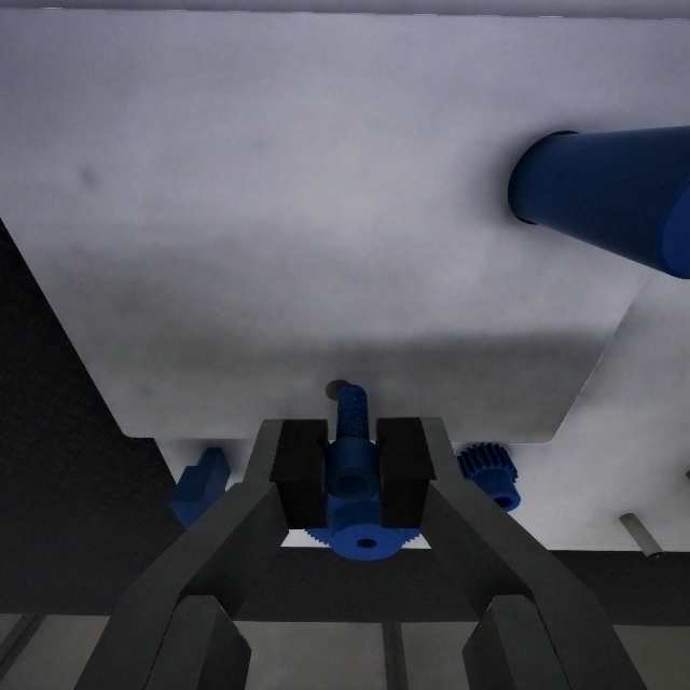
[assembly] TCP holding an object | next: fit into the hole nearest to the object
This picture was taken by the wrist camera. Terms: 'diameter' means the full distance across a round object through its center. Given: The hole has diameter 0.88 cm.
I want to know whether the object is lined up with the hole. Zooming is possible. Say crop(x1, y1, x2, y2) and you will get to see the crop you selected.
crop(280, 320, 450, 490)
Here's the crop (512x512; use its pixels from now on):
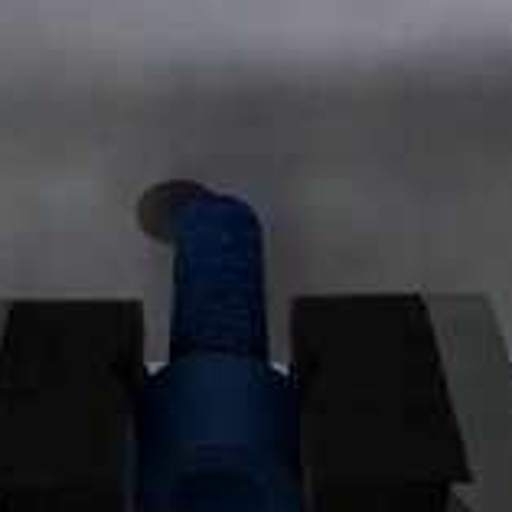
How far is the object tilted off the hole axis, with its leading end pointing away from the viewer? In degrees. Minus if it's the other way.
-1
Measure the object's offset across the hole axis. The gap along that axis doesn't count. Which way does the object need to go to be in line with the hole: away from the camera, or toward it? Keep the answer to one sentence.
It needs to go away from the camera.
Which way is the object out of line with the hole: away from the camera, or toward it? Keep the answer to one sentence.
It is out of line toward the camera.
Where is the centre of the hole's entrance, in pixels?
(179, 215)
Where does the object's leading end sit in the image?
(218, 227)
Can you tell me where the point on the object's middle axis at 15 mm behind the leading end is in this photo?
(218, 354)
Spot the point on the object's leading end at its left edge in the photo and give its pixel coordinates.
(175, 226)
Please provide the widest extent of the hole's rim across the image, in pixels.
86
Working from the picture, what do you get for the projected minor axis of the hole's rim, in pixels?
64
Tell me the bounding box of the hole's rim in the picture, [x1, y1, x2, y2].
[136, 181, 222, 246]
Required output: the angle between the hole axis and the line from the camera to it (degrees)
42
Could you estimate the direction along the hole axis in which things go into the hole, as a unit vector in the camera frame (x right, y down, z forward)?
[0.01, -0.54, 0.84]
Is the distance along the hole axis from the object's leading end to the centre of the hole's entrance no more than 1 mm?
No
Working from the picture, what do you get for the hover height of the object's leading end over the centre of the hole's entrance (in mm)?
6.2
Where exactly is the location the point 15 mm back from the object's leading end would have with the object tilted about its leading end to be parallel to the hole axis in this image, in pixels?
(221, 352)
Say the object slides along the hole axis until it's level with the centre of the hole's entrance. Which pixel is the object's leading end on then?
(217, 185)
